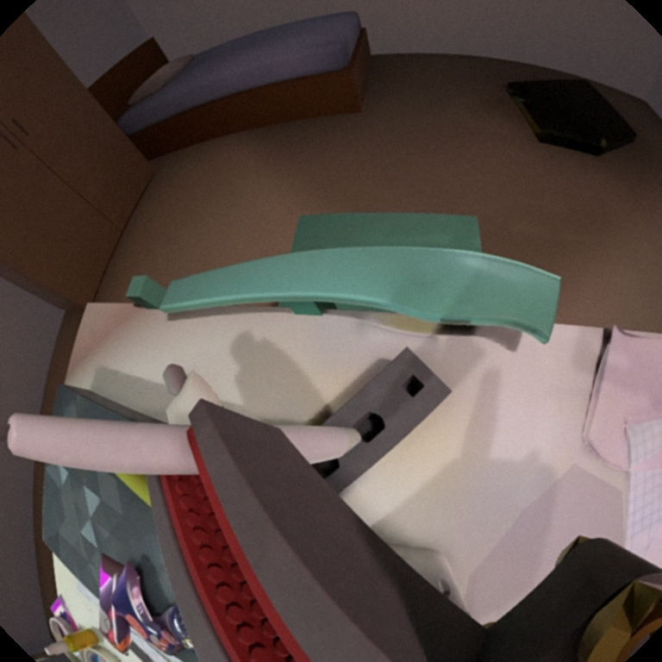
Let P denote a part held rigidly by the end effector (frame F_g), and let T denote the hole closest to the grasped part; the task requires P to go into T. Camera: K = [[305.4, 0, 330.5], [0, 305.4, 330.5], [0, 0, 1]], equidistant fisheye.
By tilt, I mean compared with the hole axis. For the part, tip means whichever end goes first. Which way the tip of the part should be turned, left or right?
It should be turned to the left.

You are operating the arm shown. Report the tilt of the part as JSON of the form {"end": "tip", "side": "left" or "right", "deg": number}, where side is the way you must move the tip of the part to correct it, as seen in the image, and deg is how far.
{"end": "tip", "side": "left", "deg": 10}

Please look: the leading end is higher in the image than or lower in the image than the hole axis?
Lower

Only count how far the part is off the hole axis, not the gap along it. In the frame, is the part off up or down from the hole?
down

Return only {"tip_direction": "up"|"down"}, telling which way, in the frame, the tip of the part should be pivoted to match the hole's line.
{"tip_direction": "down"}

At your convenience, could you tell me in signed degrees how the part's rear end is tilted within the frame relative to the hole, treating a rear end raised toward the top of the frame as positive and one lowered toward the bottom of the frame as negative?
-2°

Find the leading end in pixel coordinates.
(353, 440)

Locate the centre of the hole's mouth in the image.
(368, 426)

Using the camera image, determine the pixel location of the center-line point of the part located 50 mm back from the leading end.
(304, 445)

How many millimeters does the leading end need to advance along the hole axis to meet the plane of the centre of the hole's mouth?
Hard to tell from nearly end-on: probably 5 to 22 mm. A look from the side would settle it.

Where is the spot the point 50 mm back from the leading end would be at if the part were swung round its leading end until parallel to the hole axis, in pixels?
(329, 442)

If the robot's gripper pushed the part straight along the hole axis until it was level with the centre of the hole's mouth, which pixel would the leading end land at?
(356, 440)
